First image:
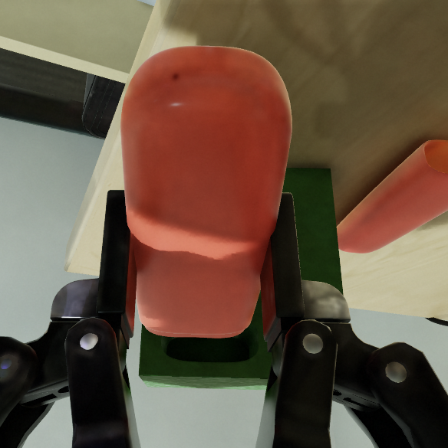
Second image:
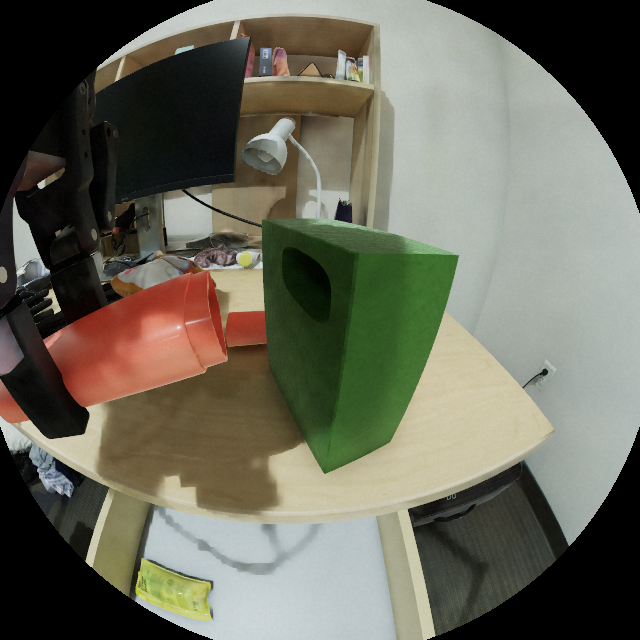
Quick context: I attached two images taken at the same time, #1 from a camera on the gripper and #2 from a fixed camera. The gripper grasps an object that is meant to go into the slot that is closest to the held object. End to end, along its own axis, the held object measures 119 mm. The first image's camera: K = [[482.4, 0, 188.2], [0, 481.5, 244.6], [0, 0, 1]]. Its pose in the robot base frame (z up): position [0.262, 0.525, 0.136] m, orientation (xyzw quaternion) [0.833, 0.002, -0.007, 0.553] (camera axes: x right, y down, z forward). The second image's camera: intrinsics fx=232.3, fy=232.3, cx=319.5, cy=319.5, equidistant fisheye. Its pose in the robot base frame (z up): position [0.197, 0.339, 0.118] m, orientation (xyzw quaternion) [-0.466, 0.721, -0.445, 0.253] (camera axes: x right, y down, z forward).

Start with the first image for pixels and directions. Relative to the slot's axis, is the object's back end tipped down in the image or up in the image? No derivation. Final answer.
Up
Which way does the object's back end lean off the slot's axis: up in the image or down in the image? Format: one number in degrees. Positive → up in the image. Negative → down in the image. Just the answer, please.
9
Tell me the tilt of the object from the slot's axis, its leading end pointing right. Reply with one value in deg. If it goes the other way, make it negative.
-1
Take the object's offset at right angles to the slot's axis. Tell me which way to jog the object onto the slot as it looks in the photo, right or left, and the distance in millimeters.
Right, 6.7 millimeters
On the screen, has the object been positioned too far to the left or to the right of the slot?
It has been positioned too far to the left.
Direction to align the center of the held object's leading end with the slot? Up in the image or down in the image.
Down
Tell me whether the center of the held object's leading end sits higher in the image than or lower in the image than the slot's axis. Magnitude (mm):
2.6 mm higher
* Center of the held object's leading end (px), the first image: [195, 316]
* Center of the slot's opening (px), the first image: [209, 339]
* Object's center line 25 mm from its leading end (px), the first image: [196, 287]
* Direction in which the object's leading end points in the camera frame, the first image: [-0.01, 0.53, 0.85]
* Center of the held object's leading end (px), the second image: [215, 307]
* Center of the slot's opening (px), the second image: [300, 279]
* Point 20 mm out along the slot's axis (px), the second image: [244, 287]
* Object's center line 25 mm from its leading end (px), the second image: [143, 332]
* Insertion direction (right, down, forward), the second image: [0.89, -0.17, 0.41]
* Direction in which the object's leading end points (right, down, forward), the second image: [0.90, -0.30, 0.32]
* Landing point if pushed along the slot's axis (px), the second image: [308, 293]
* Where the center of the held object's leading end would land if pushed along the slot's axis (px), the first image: [195, 333]
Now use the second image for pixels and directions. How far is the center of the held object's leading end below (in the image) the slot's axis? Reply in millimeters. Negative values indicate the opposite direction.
4.9
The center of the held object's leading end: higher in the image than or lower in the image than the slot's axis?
Lower
